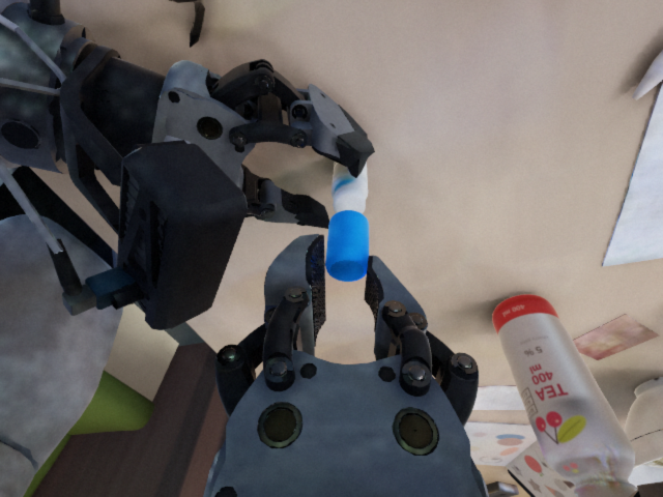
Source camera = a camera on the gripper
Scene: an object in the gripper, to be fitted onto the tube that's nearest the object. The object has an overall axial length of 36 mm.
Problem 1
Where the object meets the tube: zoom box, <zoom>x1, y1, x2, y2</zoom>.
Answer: <zoom>280, 150, 420, 290</zoom>
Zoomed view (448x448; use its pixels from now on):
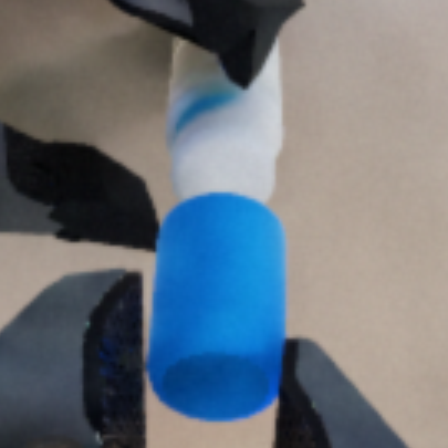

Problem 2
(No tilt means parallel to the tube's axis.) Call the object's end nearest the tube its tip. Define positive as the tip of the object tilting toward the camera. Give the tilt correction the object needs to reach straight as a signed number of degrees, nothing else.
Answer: -6

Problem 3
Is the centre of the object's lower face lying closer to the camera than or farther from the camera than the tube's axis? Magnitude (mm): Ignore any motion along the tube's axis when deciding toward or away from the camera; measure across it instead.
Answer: 0.6 mm closer

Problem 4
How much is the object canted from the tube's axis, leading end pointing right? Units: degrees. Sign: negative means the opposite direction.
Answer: 1

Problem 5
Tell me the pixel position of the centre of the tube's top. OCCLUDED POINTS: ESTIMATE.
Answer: (222, 181)

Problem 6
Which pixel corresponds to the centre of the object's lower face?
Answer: (221, 240)

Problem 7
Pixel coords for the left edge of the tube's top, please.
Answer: (169, 180)

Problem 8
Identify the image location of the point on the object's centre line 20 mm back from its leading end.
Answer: (218, 316)

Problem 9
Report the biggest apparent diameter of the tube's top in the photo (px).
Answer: 105

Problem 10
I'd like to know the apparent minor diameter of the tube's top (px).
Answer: 87

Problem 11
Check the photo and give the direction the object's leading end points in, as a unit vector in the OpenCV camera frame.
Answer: [0.06, -0.74, 0.67]

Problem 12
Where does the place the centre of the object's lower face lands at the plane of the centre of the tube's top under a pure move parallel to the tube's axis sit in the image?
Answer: (223, 179)
